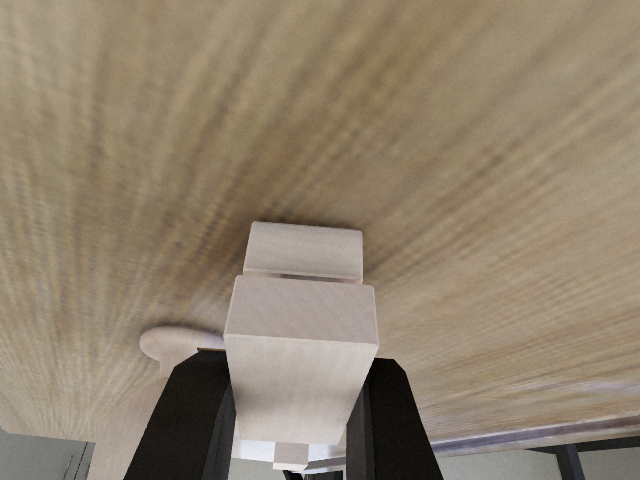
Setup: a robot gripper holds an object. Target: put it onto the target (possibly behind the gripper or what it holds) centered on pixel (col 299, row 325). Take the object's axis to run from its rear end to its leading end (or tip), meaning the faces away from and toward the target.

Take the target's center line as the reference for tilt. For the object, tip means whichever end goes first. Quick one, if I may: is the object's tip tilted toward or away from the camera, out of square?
Away

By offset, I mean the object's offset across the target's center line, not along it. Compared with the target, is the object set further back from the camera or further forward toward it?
Further forward
